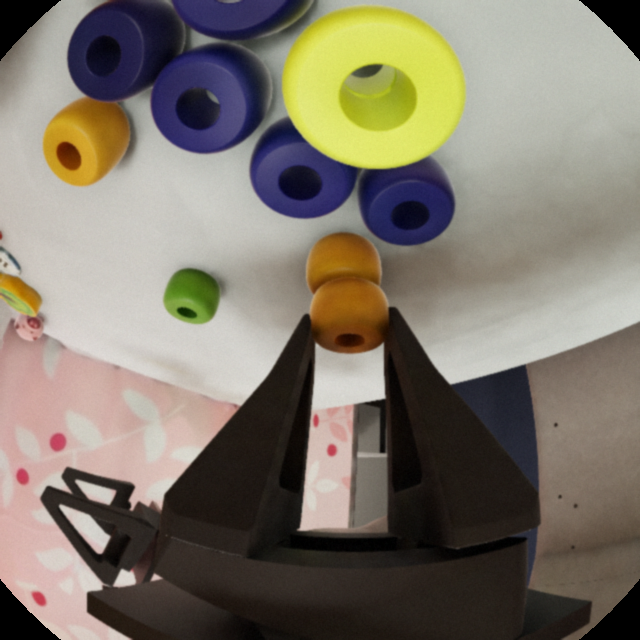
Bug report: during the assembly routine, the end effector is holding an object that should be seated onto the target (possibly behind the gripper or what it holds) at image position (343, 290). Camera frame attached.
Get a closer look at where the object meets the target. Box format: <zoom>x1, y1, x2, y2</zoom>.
<zoom>270, 230, 400, 360</zoom>
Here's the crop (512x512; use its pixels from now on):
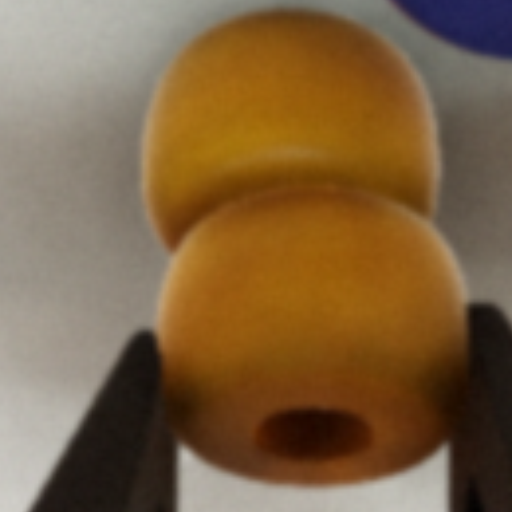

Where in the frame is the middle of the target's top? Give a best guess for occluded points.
[288, 236]

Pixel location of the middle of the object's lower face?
[313, 260]

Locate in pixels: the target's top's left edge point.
[152, 234]

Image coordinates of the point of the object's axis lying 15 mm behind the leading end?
[313, 401]

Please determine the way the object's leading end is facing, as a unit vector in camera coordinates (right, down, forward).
[0.05, -0.87, 0.49]

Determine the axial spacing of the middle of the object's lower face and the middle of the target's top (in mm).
0.2 mm

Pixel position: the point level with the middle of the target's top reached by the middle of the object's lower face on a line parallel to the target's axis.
[313, 258]

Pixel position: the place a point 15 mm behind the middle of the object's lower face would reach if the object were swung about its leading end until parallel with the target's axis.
[311, 401]

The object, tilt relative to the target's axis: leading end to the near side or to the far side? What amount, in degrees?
Far side, 1°

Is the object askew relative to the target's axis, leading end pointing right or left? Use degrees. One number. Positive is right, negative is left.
-1

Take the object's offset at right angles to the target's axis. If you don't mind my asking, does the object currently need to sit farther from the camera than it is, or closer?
closer

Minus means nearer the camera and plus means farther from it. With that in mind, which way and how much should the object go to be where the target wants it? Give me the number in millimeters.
-3.5 mm

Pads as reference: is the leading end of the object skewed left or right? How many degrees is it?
0°
